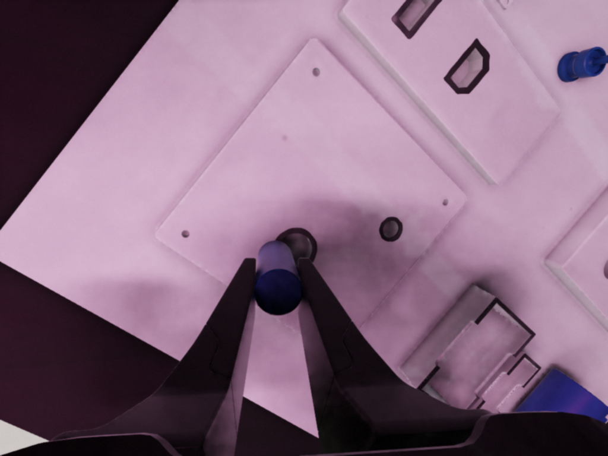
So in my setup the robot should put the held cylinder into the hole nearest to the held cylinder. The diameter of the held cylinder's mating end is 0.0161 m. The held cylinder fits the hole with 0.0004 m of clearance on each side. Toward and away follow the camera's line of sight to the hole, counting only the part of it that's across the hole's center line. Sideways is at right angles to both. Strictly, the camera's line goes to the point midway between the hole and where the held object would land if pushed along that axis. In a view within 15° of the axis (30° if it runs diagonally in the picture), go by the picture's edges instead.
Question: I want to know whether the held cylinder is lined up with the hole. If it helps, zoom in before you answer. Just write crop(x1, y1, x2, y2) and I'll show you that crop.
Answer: crop(200, 210, 330, 340)
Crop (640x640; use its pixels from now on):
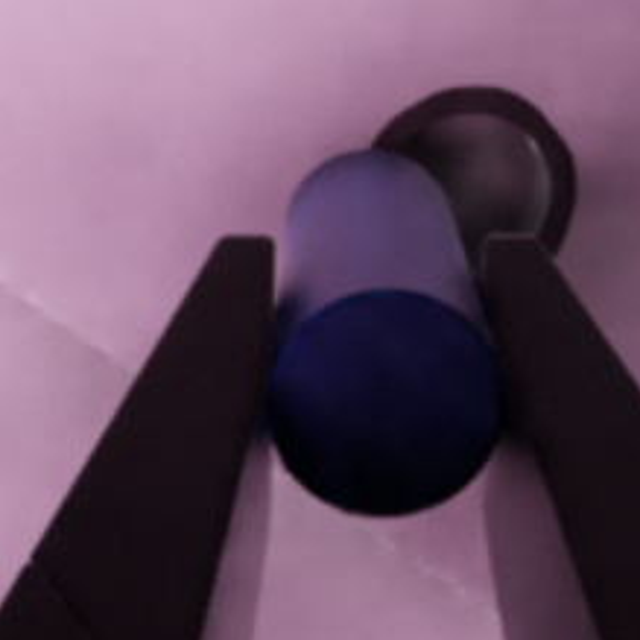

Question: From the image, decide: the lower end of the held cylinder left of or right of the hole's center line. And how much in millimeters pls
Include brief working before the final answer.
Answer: Leading end at (368, 231), hole at (467, 199)
Gap along the axis ≈ 1.6 mm
Pushed straight in, it lands at (366, 225)
Its miss has a component of 101.5 px left
Scale that way ≈ 10.41 px/mm
Offset = 101.5 / 10.41 = 9.8 mm
=> 9.8 mm left

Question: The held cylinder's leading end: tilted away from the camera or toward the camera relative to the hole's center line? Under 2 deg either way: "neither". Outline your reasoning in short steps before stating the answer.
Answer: Leading end at (368, 231)
30 mm back along its center line: (377, 320)
If it were straight, that would be at (421, 350)
The difference has a component of 46.1 px toward the camera
At about 11.8 px/mm, that's 46.1 / 11.8 = 3.9 mm
Its rear end leans asin(3.9 / 30) = 7° that way, so its leading end points away from the camera
=> Away

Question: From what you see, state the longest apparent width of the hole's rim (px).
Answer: 178

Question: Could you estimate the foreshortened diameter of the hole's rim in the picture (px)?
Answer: 162

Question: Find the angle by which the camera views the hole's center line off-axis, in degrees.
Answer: 21

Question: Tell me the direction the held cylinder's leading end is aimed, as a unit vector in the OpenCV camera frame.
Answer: [-0.10, -0.15, 0.98]
